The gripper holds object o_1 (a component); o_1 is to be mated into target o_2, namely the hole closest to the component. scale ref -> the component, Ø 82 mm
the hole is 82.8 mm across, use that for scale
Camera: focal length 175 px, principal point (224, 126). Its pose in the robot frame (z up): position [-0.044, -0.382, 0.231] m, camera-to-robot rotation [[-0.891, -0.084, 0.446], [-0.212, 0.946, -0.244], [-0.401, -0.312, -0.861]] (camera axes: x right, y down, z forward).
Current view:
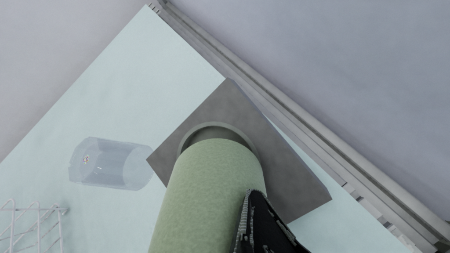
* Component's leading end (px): (217, 180)
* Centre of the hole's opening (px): (215, 166)
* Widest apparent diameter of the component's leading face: 91 px
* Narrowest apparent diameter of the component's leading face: 79 px
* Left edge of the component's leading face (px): (172, 182)
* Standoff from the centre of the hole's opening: 1.63 cm
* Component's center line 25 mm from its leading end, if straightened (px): (206, 193)
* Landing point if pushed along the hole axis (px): (223, 173)
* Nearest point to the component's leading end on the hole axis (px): (208, 172)
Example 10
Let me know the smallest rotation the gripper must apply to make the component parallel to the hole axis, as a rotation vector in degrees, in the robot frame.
[9, 17, -6]
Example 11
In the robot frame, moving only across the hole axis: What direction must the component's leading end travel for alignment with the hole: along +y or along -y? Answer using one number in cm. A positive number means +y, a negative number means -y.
-0.51
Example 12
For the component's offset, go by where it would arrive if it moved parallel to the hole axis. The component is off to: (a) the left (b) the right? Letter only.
b
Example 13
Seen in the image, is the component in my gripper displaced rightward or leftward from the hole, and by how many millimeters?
Rightward, 8.7 mm
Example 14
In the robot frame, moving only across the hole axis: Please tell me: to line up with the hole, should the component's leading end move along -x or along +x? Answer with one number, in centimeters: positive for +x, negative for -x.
0.88
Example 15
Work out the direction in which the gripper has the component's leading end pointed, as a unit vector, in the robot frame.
[0.45, -0.50, -0.74]
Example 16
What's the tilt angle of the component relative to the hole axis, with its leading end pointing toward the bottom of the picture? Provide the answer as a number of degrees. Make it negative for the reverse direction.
-9
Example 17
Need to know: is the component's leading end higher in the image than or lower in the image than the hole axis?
Lower
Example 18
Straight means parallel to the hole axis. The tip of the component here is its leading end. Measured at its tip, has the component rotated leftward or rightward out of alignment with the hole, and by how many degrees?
Leftward, 18°
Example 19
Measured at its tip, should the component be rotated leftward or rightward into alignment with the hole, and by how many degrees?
Rightward, 18°
